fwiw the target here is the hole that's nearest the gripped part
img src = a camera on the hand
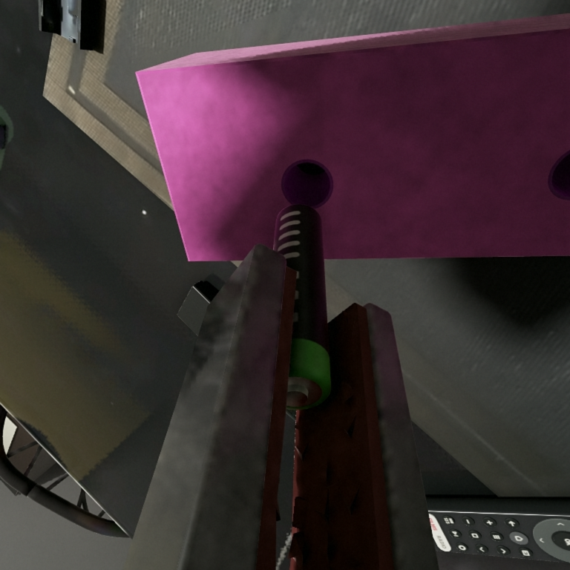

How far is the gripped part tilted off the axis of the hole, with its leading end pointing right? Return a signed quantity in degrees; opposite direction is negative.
-6
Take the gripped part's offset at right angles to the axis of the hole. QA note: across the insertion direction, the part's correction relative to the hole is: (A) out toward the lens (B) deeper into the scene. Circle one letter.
B
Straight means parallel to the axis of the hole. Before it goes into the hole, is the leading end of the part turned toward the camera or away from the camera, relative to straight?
toward
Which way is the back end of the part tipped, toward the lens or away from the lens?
Away from the lens
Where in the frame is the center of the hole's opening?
(307, 185)
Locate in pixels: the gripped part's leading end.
(298, 222)
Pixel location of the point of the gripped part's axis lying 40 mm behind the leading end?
(295, 373)
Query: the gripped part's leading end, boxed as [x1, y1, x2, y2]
[275, 202, 322, 241]
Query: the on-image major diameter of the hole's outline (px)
46 px
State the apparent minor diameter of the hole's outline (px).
44 px
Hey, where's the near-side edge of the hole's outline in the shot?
(312, 163)
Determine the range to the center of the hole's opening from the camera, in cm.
11.4 cm
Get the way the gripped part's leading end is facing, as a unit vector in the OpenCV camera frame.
[0.04, -0.67, 0.74]
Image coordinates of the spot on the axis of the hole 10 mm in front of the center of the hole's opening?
(303, 199)
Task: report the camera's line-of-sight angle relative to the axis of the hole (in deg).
22 degrees
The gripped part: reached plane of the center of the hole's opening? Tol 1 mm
No
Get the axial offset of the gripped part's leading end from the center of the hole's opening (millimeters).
27.5 mm
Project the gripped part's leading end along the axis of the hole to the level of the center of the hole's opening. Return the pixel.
(308, 178)
